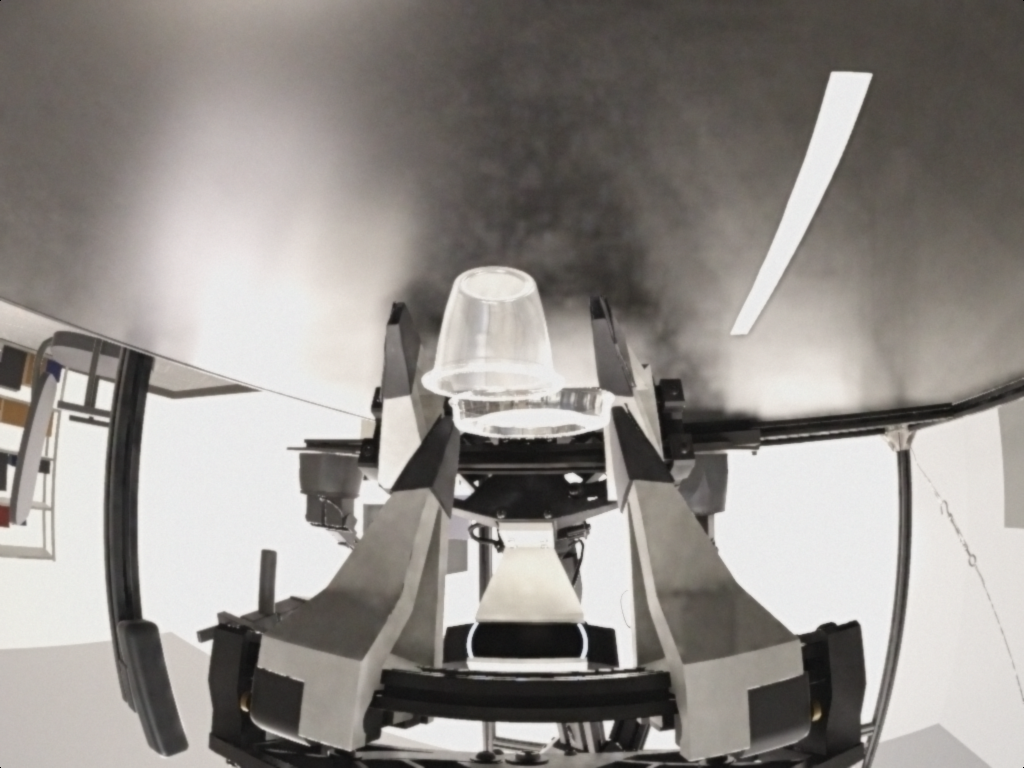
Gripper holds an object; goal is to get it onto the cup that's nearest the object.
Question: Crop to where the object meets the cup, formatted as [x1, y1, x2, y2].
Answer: [370, 200, 760, 590]
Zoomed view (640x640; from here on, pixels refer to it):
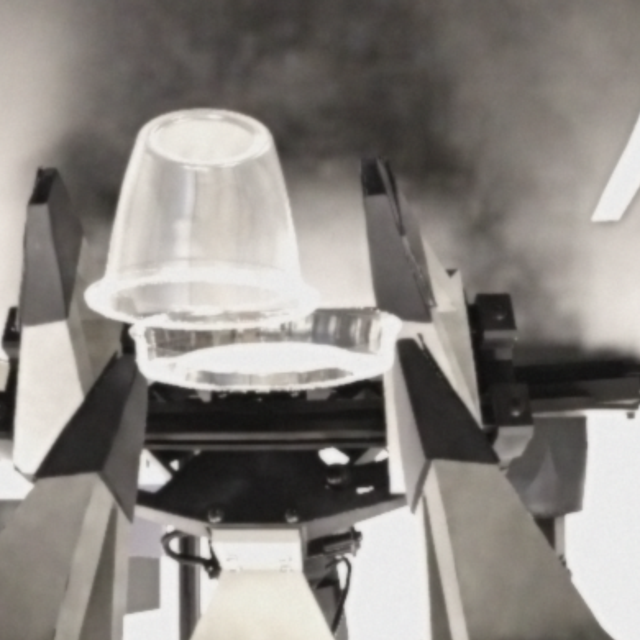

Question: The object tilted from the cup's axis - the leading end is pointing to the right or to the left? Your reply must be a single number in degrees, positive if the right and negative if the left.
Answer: -1.1

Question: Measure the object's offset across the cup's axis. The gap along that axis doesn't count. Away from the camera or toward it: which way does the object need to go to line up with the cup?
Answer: away

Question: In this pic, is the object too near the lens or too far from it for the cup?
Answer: Too near

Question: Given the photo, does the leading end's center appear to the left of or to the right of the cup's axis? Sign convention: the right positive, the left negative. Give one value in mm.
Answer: 11.5

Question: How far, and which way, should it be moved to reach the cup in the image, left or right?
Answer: 11.5 mm left
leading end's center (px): (265, 332)
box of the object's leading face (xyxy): [130, 299, 400, 356]
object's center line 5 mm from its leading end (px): (266, 361)
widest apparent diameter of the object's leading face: 270 px
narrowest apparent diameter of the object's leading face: 56 px
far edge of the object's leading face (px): (260, 355)
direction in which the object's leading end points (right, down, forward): [-0.02, -0.97, 0.24]
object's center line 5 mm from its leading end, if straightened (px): (265, 361)
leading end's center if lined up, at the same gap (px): (201, 341)
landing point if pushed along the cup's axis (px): (265, 297)
